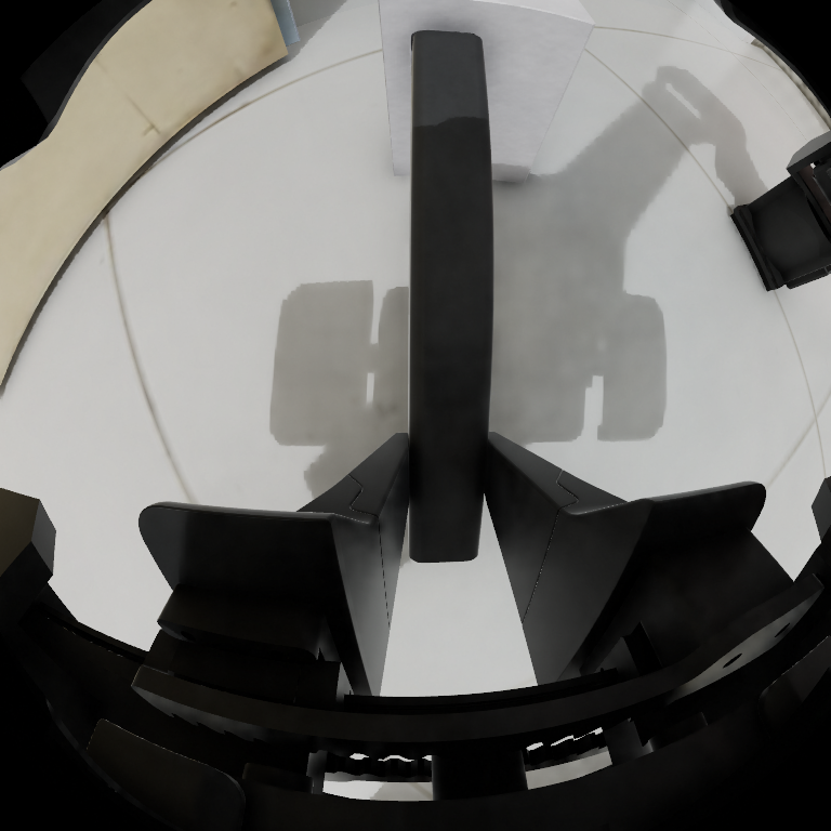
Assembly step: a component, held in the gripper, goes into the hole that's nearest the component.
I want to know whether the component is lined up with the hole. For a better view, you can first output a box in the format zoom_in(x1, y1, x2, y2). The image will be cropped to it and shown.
zoom_in(260, 0, 590, 330)
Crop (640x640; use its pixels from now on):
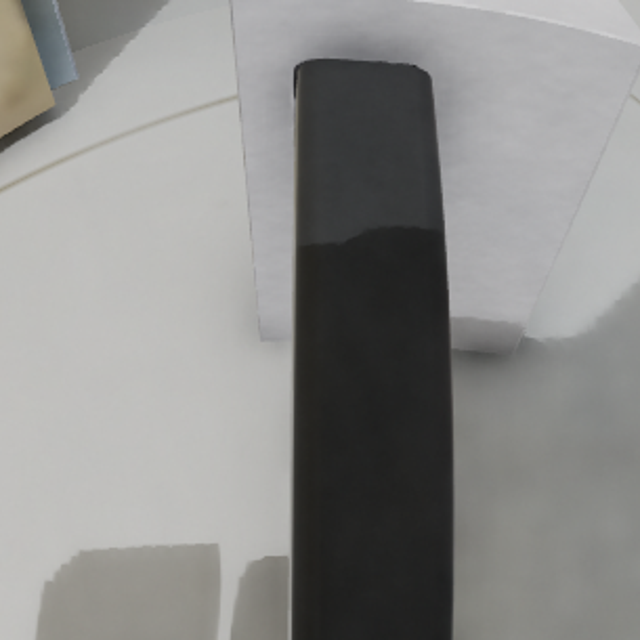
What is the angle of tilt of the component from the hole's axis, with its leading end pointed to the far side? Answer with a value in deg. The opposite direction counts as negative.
-14.8
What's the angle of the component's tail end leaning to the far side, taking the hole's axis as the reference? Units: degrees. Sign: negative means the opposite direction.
14.8
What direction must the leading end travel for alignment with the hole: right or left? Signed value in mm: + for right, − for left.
-0.5
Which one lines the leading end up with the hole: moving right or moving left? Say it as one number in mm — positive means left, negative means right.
0.5
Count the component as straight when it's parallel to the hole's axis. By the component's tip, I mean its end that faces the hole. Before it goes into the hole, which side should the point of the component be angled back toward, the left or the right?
It should be angled back toward the left.
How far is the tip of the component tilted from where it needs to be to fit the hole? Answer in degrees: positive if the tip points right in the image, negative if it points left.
+1.5°
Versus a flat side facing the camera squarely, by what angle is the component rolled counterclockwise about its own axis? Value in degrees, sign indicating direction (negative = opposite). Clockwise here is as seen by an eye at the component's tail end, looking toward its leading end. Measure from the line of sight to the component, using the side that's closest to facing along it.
-7.5
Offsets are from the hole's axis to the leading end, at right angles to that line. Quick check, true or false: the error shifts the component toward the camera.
True
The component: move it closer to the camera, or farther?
Farther
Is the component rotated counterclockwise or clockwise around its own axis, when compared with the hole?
clockwise
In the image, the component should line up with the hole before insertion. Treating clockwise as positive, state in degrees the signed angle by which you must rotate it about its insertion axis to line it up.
-2.5°
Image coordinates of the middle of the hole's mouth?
(358, 110)
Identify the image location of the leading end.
(360, 99)
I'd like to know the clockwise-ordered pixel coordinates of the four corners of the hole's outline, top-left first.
(290, 58), (433, 66), (417, 161), (291, 155)
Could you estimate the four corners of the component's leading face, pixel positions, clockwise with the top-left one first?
(298, 55), (435, 67), (412, 140), (294, 132)
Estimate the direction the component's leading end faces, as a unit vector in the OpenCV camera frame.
[0.01, -0.97, -0.23]
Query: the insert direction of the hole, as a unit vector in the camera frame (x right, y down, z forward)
[0.01, -1.00, 0.02]
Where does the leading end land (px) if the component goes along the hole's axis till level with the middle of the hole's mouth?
(359, 88)
